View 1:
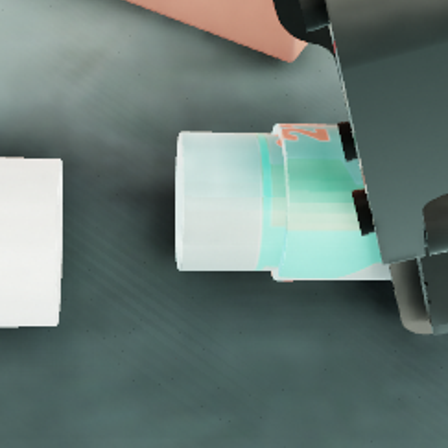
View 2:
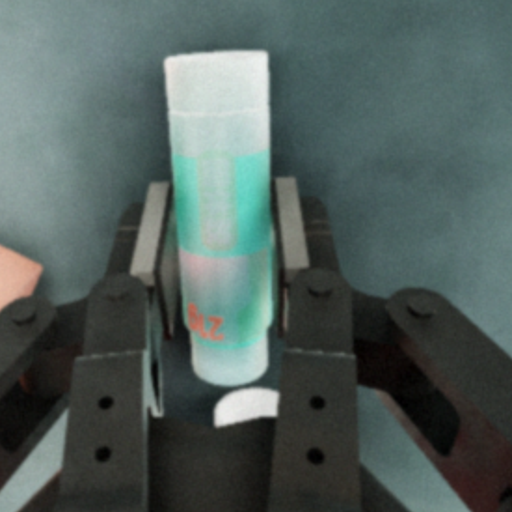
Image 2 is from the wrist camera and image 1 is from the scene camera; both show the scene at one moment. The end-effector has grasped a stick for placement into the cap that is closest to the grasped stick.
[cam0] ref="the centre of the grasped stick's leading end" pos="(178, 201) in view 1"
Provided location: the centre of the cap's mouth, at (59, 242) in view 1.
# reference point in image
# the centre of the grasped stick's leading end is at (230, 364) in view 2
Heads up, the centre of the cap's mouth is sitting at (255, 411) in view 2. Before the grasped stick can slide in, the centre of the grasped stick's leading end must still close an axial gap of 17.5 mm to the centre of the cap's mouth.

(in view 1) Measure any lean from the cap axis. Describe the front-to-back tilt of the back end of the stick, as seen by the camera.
Leaning toward the camera
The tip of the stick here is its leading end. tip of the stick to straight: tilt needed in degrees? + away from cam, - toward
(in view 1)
-2°
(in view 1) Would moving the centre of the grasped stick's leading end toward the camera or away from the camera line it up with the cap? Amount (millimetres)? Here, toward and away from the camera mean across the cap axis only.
toward, 2.7 mm
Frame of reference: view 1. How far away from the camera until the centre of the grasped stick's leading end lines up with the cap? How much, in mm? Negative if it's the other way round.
-2.7
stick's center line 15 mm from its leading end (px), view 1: (275, 201)
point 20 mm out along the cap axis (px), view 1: (195, 243)
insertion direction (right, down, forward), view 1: [-0.98, -0.02, -0.21]
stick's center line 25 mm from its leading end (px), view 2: (226, 285)
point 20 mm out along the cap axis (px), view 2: (252, 352)
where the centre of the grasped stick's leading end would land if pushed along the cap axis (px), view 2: (233, 416)
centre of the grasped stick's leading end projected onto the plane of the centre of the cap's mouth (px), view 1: (61, 199)
